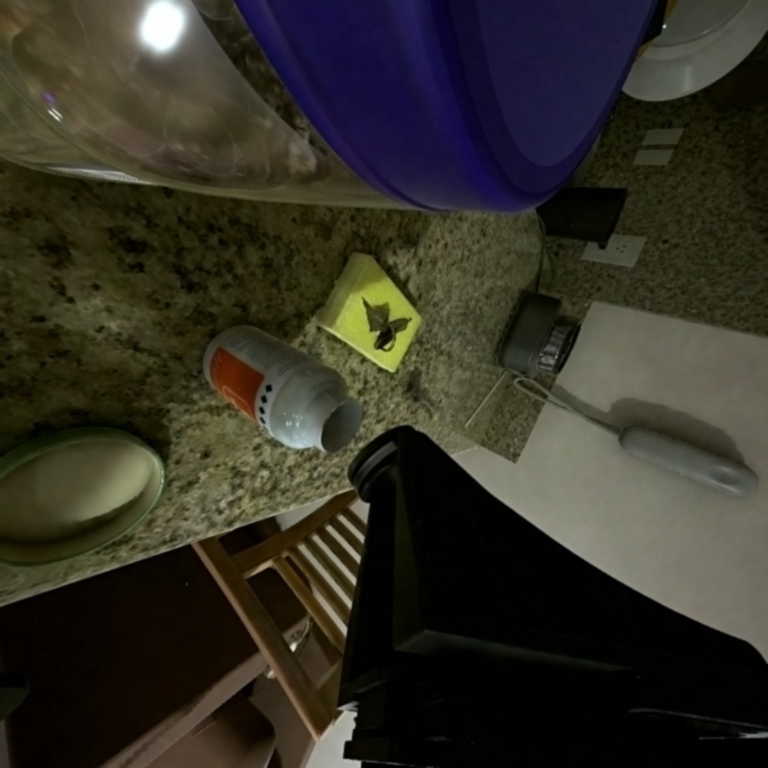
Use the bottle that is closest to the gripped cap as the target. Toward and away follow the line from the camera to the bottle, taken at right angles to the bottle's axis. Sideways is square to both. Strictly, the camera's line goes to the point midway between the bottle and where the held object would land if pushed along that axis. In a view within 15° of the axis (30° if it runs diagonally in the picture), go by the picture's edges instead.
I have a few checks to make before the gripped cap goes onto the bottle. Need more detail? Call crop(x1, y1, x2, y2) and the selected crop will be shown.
crop(280, 370, 430, 520)
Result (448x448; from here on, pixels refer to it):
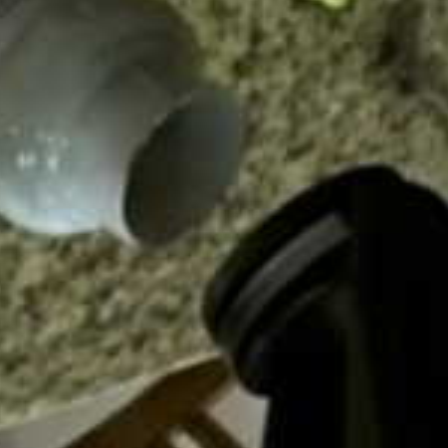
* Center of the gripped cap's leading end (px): (305, 250)
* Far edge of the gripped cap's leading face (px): (343, 272)
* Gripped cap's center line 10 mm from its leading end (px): (341, 297)
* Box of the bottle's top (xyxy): [116, 86, 250, 251]
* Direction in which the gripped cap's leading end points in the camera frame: [-0.56, -0.64, 0.52]
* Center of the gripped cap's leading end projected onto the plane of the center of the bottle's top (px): (201, 181)
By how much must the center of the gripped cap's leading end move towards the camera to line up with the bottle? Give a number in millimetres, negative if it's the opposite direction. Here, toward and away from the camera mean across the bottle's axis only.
5
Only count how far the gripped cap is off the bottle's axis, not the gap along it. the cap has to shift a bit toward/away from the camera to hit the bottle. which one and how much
toward, 5 mm
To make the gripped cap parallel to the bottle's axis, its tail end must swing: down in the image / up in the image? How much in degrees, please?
Up, 19 degrees
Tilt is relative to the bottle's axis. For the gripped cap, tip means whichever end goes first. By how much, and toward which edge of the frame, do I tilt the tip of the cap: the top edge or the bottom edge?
19° toward the bottom edge
